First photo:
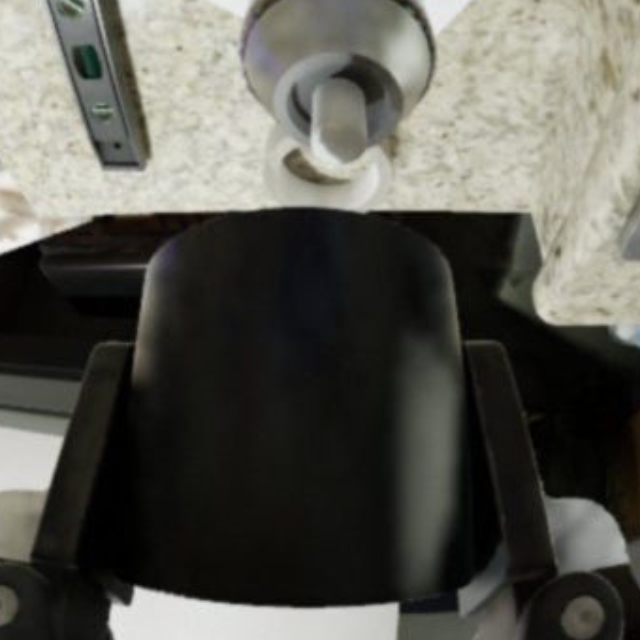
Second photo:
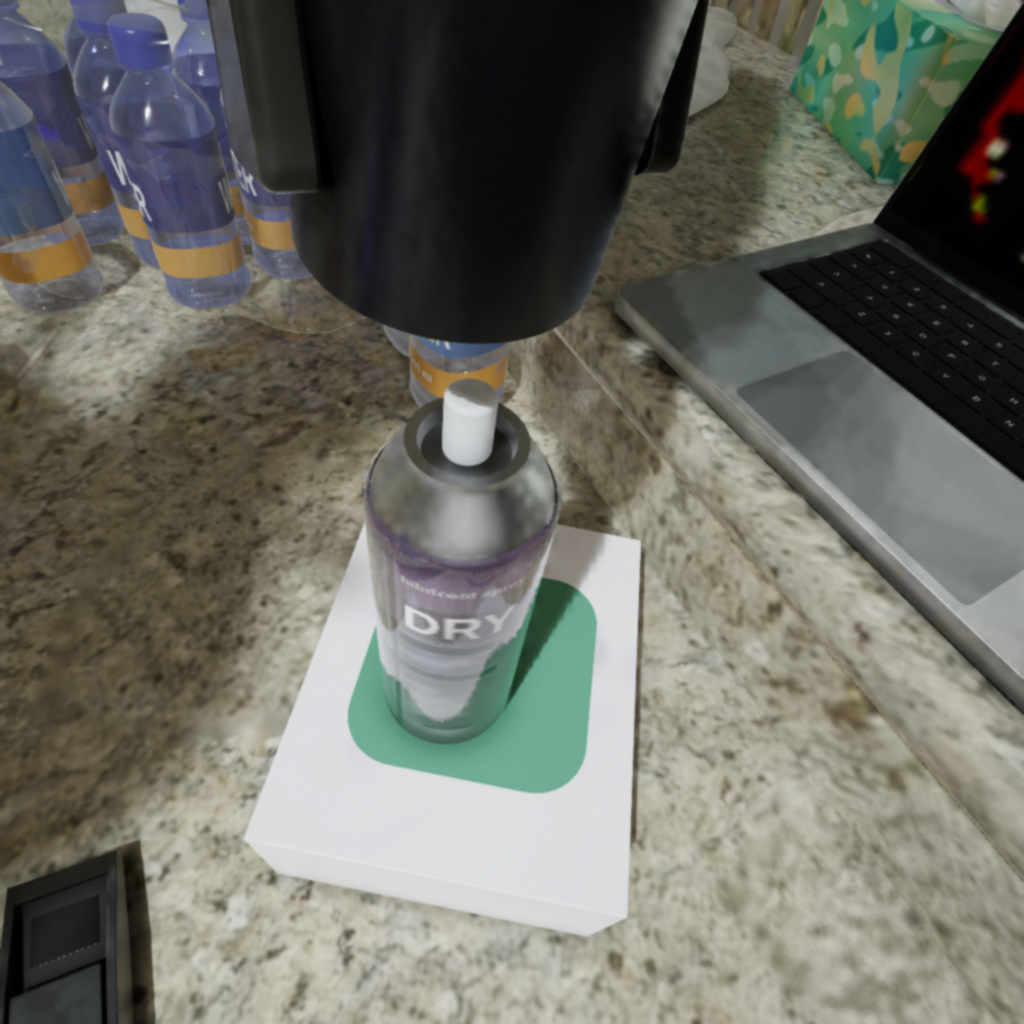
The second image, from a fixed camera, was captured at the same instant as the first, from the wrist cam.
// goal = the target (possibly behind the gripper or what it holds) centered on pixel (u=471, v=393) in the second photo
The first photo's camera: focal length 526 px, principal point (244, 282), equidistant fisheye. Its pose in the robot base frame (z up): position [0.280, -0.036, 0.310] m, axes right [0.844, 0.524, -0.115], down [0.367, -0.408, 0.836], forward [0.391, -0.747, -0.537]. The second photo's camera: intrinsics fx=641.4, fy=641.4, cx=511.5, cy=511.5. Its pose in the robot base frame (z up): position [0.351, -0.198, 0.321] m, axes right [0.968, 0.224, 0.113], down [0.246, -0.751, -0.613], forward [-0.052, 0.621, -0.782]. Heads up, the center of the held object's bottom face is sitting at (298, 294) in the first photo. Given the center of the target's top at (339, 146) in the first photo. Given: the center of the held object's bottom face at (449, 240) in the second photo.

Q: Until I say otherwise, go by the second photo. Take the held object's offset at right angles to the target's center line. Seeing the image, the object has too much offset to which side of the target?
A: The left

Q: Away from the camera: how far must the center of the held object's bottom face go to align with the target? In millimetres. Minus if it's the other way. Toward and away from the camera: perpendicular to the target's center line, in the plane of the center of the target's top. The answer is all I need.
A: 3

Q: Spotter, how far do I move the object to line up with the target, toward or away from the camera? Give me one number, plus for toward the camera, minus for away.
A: -3 mm

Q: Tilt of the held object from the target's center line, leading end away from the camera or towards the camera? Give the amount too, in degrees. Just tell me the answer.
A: Away, 4 degrees

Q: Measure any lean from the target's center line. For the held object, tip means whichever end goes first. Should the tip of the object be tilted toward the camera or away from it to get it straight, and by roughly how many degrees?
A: Toward the camera, 4°

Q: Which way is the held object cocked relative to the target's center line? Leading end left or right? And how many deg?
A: Left, 6 degrees

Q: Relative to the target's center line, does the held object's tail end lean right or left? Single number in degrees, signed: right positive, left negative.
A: 6
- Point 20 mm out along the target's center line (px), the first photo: (339, 219)
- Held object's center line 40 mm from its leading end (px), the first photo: (295, 540)
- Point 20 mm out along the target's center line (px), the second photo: (478, 315)
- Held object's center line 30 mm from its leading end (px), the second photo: (479, 38)
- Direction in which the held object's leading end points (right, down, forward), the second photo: [-0.21, 0.55, 0.81]
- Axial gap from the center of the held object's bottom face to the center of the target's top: 37 mm
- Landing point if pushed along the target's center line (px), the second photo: (443, 400)
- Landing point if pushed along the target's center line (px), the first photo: (307, 147)
